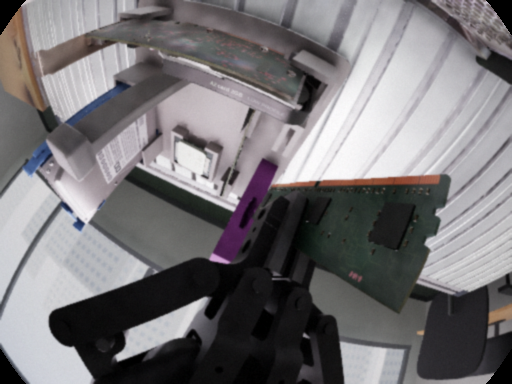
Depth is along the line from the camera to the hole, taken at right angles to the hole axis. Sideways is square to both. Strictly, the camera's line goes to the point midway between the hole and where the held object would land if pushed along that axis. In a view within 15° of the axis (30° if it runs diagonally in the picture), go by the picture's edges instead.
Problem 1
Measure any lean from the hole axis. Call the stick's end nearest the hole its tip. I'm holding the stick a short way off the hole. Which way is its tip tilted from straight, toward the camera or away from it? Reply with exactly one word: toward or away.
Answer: away
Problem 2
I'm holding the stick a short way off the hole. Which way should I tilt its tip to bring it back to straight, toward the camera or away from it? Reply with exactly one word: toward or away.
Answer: toward
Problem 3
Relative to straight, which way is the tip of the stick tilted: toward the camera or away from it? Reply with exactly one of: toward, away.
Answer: away
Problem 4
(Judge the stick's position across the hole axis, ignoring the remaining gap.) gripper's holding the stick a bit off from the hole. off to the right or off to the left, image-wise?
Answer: to the right
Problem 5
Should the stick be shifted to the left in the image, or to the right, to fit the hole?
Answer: It should be shifted to the left.
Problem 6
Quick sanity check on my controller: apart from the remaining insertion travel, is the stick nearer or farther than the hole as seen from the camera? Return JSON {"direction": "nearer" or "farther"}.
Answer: {"direction": "nearer"}
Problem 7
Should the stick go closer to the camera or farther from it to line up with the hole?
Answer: Farther
